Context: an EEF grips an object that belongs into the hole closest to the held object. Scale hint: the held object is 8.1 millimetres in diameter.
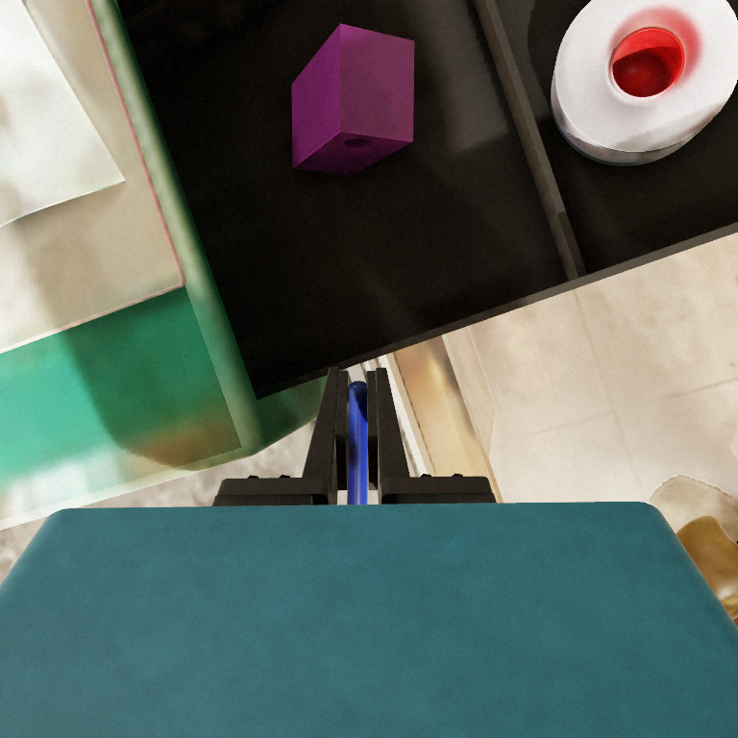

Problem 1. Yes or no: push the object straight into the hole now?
No. Swing the object's tail end 3° nearer to the camera, pivoting on its leading end. Move the object 3.1 mm further from the camera. Then slide it straight in.
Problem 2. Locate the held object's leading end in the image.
(358, 381)
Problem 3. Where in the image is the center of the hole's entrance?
(358, 143)
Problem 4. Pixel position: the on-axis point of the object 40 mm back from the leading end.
(357, 481)
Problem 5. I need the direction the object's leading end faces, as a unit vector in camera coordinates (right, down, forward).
[0.02, -0.99, -0.16]
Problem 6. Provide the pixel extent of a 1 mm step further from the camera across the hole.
0.8
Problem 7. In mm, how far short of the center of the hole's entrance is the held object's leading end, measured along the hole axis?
88.4 mm
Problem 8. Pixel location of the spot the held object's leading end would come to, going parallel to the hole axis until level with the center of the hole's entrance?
(359, 140)
